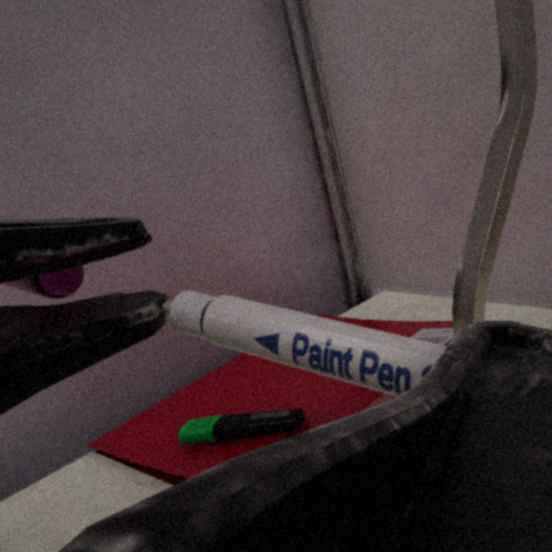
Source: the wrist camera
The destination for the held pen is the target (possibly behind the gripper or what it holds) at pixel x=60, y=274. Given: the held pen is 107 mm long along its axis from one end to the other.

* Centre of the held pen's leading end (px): (164, 305)
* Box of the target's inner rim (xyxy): [37, 253, 81, 294]
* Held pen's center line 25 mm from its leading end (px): (267, 332)
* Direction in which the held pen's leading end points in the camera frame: [-0.88, -0.19, 0.44]
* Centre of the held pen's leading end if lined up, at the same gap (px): (129, 287)
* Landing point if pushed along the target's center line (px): (93, 290)
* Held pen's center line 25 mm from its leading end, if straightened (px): (245, 323)

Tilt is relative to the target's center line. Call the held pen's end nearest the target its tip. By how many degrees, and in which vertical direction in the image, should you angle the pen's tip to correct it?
2° down

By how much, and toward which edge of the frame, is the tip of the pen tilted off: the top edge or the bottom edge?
2° toward the top edge

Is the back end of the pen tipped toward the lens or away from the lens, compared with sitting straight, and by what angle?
Away from the lens, 13°

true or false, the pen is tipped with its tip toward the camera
true

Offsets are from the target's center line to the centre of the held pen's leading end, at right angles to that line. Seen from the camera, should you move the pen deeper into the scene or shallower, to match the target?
Shallower

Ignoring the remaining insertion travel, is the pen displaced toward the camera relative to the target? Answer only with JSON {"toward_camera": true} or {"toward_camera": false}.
{"toward_camera": false}
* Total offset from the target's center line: 8 mm
